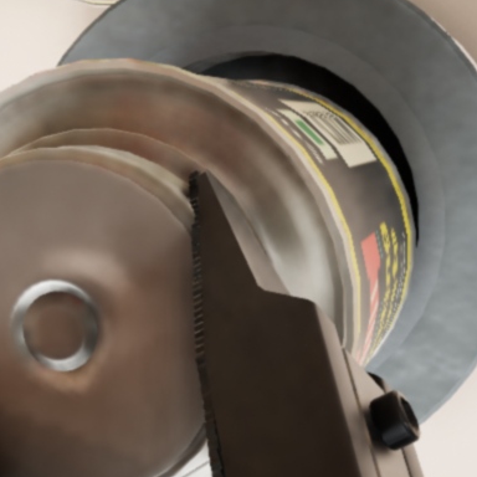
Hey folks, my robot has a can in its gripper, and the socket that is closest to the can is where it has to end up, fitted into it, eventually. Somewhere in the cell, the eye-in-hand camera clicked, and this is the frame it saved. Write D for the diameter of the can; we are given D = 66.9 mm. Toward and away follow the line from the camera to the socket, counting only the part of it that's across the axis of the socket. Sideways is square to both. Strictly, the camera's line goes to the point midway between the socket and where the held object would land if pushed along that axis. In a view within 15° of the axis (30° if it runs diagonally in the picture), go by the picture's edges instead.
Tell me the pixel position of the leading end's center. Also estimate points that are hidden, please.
(250, 245)

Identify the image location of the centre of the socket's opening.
(248, 220)

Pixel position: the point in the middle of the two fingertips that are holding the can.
(69, 259)

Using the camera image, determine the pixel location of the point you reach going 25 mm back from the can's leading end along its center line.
(218, 259)

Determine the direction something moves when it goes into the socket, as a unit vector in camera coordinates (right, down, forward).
[0.31, -0.11, 0.95]

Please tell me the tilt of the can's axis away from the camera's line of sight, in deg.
15

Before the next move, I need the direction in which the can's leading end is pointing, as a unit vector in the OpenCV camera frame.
[0.29, -0.11, 0.95]

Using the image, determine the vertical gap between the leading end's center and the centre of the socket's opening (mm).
0.9

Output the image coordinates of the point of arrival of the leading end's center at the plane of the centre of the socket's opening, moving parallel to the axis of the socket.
(251, 244)

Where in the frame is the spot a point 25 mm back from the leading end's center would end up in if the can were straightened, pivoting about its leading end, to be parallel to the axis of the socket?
(216, 260)

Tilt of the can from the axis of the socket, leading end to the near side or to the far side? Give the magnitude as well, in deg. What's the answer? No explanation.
1° to the far side

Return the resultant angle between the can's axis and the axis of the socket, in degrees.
1
